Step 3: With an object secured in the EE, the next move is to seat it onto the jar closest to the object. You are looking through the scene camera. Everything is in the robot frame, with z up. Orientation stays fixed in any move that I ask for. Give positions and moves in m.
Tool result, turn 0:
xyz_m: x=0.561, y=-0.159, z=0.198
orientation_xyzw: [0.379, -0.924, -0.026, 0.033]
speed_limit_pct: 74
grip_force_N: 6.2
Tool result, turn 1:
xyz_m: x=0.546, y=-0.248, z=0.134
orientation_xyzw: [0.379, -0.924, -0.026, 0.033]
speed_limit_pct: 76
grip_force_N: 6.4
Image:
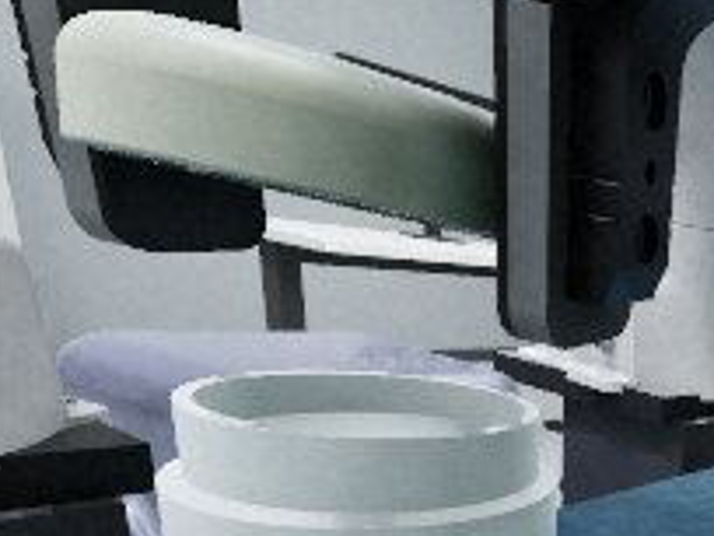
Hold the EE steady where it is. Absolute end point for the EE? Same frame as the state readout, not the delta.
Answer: x=0.546, y=-0.248, z=0.134
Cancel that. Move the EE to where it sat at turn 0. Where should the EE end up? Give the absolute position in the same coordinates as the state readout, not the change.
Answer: x=0.561, y=-0.159, z=0.198
